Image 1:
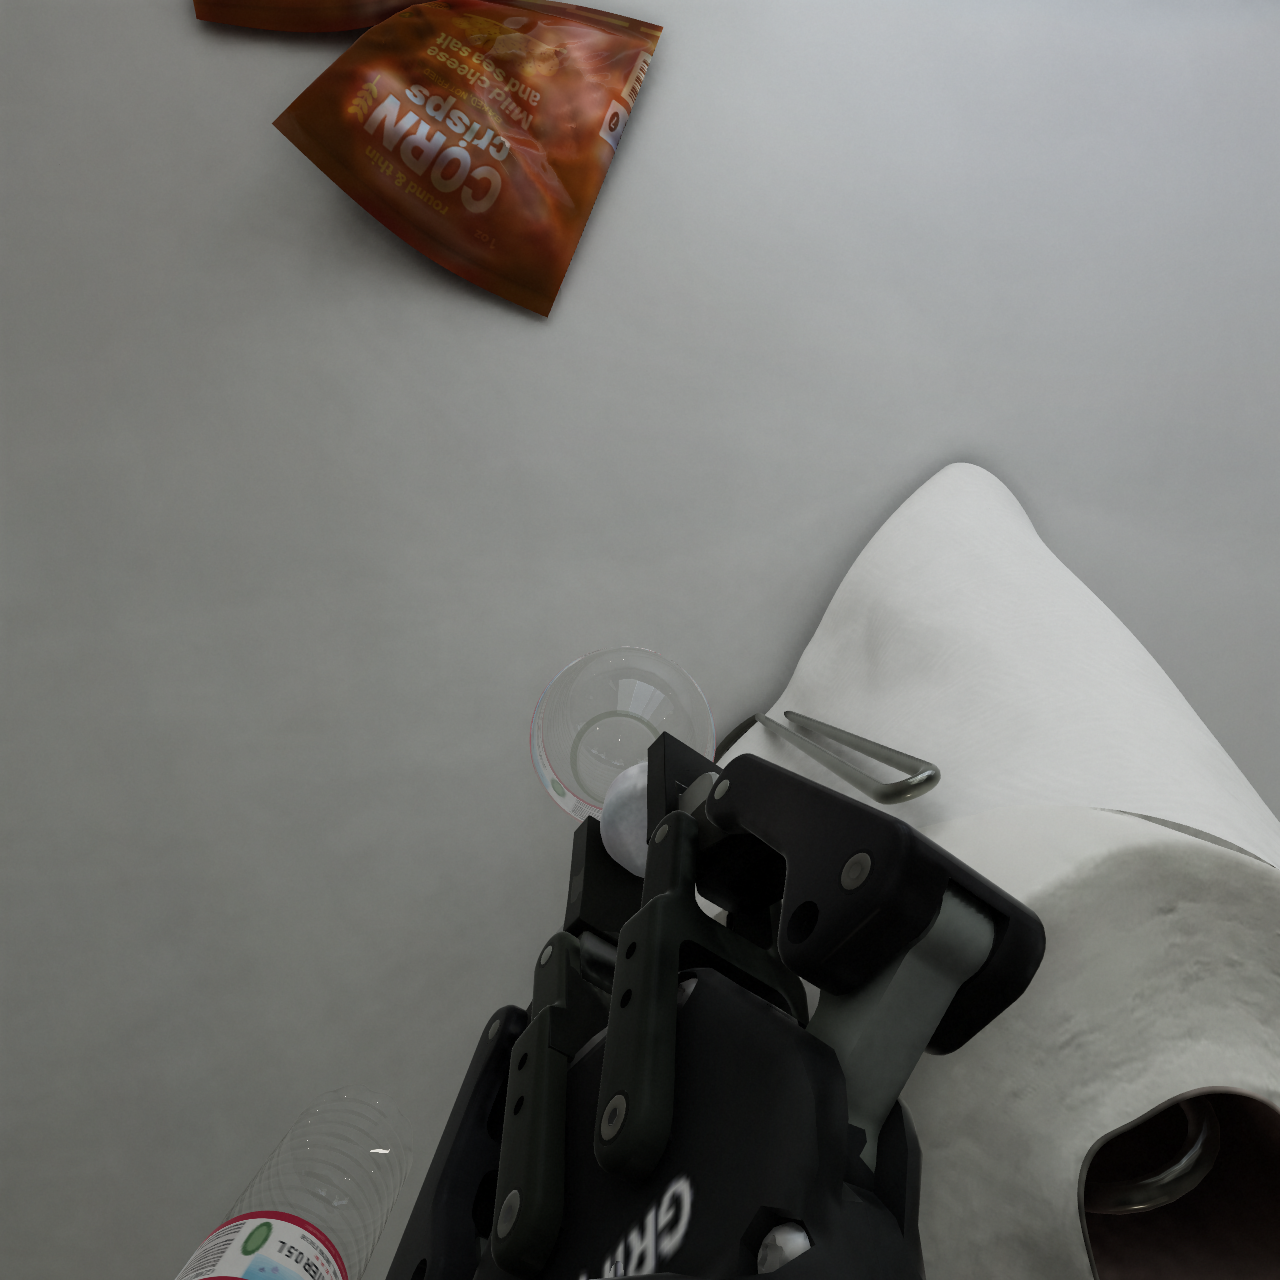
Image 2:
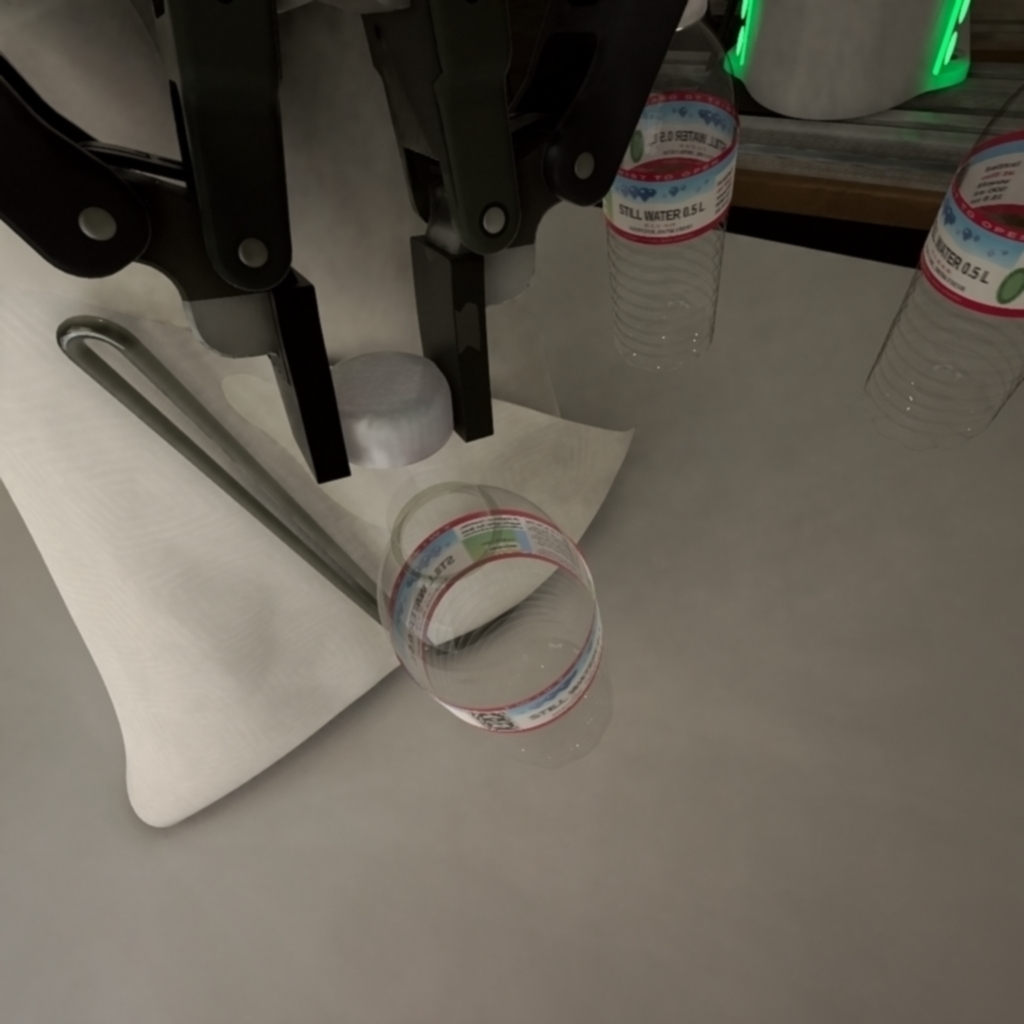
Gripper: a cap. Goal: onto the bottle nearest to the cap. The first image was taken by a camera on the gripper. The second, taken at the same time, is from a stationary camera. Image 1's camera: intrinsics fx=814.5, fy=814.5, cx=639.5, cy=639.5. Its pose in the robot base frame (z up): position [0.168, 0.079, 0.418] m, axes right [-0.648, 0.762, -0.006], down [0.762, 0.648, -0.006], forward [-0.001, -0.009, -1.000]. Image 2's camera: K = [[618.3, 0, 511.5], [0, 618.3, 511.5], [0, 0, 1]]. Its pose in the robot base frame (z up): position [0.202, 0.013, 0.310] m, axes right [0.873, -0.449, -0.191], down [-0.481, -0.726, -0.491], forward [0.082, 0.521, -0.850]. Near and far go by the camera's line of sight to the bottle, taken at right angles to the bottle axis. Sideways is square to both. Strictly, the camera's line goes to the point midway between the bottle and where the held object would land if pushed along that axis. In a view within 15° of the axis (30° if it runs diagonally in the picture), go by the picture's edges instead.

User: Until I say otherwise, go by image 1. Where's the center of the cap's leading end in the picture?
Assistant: (659, 809)
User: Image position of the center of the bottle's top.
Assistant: (617, 763)
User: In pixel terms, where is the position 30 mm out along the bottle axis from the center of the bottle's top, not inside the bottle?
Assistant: (612, 782)
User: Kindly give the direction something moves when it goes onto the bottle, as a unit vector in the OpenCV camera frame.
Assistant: [0.01, 0.01, 1.00]
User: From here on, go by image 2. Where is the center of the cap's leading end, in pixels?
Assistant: (389, 428)
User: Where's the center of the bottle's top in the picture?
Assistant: (433, 508)
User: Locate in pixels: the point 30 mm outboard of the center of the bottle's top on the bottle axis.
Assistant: (384, 428)
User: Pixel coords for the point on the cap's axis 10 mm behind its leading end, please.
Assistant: (383, 389)
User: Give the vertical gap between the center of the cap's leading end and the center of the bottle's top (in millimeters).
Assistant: 14
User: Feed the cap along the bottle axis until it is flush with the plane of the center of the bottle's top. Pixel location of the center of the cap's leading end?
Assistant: (409, 463)
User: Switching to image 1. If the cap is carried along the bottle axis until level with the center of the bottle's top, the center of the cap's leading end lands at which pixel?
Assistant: (658, 799)
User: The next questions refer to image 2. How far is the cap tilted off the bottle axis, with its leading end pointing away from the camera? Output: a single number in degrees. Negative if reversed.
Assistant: -7
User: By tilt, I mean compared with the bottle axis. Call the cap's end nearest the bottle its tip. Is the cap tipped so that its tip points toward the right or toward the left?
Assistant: Its tip points toward the left.
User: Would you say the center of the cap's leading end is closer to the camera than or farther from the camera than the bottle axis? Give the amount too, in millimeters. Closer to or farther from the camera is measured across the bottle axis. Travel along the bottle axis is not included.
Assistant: 15 mm farther
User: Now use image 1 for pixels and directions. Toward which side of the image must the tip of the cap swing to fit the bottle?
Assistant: Left
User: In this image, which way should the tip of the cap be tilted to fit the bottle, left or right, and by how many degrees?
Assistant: Left, 6 degrees
